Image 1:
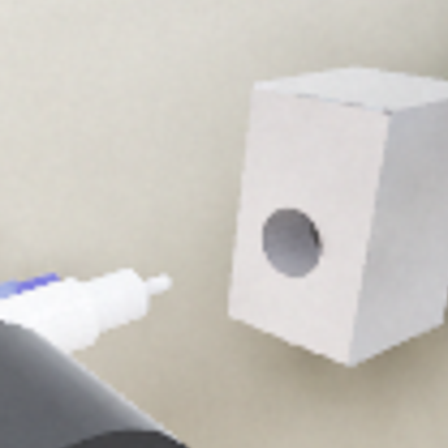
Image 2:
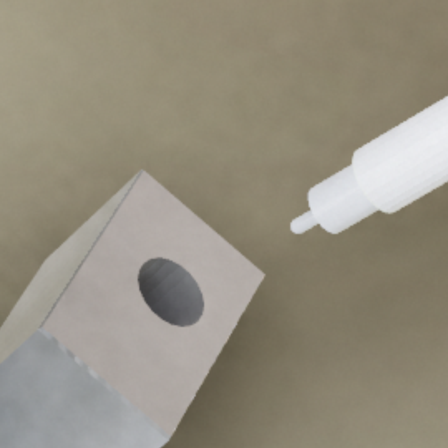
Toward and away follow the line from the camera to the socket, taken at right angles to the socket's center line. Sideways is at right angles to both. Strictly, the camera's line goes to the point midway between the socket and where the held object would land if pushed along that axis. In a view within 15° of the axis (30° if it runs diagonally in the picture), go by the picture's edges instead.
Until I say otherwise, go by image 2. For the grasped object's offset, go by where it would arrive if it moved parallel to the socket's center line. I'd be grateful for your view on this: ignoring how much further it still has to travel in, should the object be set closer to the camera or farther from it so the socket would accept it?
closer
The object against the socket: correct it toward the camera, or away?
toward the camera
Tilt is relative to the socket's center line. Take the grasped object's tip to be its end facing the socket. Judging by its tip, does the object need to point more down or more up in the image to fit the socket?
down
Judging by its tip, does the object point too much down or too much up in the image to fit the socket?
up
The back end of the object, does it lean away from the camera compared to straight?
Yes
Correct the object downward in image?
No
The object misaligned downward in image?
Yes
